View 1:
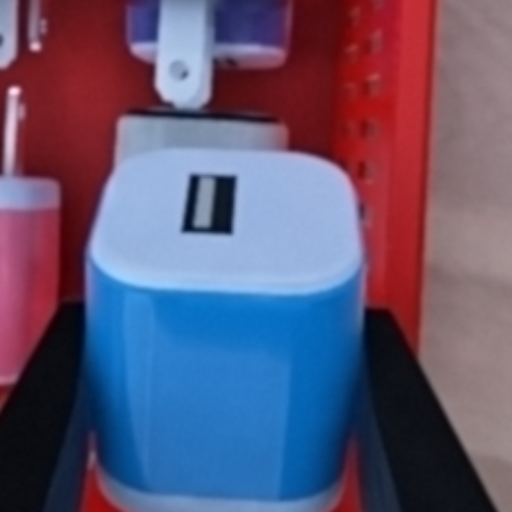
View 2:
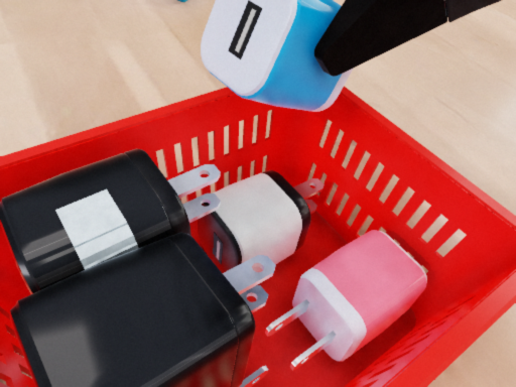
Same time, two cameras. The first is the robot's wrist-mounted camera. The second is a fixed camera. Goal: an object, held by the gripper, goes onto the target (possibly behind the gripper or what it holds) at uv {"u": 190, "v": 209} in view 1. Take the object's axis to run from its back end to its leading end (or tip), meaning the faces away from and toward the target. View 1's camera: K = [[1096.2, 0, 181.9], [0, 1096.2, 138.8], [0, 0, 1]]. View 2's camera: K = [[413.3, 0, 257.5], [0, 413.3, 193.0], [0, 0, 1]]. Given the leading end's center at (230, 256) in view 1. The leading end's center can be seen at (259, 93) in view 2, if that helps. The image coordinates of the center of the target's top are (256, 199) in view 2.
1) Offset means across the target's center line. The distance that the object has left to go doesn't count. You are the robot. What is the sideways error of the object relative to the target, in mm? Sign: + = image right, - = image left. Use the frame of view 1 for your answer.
+10.2 mm
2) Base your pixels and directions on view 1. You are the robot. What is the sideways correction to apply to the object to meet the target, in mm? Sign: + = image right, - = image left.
-10.2 mm
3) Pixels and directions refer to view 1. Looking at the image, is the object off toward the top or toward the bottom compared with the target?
It's off toward the bottom of the image.
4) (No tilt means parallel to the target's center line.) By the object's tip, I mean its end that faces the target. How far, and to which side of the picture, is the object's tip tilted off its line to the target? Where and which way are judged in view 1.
3° to the left
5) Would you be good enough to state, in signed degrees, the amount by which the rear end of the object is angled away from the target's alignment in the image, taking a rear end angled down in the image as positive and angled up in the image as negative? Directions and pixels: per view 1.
+29°
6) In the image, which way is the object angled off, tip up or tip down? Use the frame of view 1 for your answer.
Tip up
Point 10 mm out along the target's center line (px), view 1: (181, 212)
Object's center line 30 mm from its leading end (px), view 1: (219, 413)
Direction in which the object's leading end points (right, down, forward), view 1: [0.08, -0.47, 0.88]
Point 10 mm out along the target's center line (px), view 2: (260, 179)
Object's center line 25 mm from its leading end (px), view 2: (299, 11)
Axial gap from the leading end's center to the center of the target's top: 35.9 mm
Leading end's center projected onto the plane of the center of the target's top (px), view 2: (248, 176)
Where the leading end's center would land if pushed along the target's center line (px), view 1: (251, 235)
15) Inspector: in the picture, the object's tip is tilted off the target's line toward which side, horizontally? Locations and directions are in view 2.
Left
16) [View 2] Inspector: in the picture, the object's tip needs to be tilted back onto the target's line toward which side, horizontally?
Right
